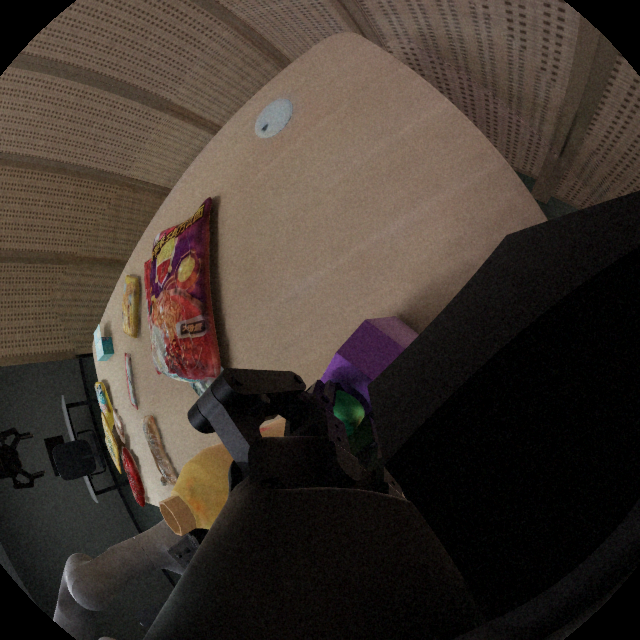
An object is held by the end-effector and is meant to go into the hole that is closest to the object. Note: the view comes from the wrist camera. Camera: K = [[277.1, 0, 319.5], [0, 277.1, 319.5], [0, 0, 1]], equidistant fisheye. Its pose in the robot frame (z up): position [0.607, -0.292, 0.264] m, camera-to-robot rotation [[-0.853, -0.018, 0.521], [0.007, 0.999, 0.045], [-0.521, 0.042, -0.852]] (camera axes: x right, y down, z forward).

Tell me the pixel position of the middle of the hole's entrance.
(348, 400)
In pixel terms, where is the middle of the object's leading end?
(345, 404)
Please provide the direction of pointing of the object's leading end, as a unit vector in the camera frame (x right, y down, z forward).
[0.52, -0.55, 0.65]
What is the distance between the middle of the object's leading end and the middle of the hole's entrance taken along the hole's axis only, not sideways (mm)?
5 mm
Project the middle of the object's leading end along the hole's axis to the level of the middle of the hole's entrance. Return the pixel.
(348, 400)
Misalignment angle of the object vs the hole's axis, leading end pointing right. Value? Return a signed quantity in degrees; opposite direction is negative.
-3
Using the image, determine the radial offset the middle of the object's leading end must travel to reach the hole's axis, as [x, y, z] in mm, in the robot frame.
[0.1, 0.2, -0.2]
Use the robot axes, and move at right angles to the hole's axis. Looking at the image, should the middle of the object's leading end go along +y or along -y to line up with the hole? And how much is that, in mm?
0 mm
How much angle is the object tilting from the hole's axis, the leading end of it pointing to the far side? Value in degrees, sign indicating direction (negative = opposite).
0
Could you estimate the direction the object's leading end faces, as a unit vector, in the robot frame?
[-0.10, -0.52, -0.85]
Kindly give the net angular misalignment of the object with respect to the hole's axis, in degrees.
3°
